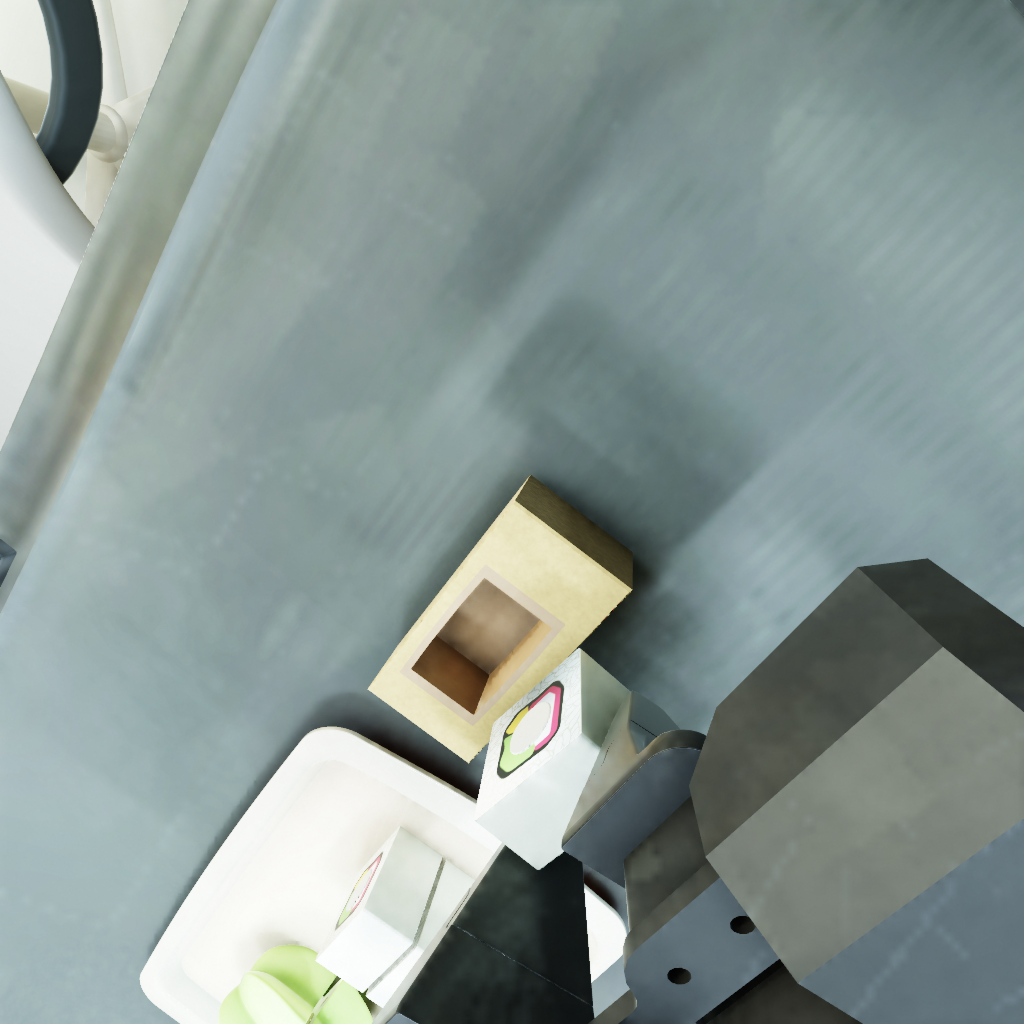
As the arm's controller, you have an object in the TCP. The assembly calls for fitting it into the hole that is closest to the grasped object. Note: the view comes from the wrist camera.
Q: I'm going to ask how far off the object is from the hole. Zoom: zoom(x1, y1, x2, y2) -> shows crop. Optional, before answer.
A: zoom(340, 460, 880, 1000)
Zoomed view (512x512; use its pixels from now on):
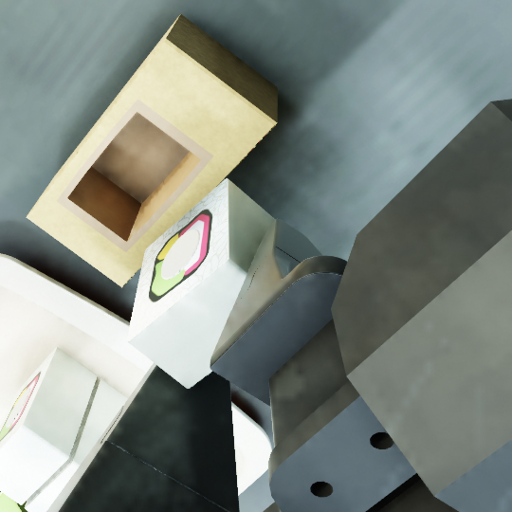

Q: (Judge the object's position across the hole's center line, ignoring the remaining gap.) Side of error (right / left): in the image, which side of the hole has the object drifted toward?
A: Right

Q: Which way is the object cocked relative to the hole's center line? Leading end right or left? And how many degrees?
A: 5 degrees left

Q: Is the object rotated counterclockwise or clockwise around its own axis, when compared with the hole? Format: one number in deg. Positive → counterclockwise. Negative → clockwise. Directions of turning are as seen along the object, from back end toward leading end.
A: -6

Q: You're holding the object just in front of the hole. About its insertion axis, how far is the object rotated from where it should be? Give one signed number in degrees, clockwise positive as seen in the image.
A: +6°

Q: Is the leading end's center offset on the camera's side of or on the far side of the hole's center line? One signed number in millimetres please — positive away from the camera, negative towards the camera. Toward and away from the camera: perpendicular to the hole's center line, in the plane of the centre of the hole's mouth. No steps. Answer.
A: 8.0

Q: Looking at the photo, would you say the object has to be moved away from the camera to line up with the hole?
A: No

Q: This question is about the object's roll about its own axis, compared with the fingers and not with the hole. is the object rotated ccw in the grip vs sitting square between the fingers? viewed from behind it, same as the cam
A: no

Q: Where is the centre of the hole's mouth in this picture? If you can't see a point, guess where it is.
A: [131, 179]

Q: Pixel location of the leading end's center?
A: [210, 235]

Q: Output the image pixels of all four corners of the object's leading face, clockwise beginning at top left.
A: [145, 249], [227, 176], [278, 220], [194, 289]

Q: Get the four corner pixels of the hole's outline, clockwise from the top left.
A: [135, 110], [202, 160], [127, 242], [66, 197]

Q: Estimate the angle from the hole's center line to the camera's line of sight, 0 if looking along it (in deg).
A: 34

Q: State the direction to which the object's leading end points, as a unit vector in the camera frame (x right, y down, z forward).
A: [0.10, -0.32, 0.94]

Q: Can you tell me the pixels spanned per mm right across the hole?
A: 3.2

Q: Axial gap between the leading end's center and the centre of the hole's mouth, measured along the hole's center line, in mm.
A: 3.5 mm

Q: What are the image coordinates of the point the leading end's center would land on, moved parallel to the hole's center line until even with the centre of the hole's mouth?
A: [211, 228]

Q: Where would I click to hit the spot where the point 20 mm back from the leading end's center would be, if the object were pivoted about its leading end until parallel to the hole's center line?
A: [202, 279]
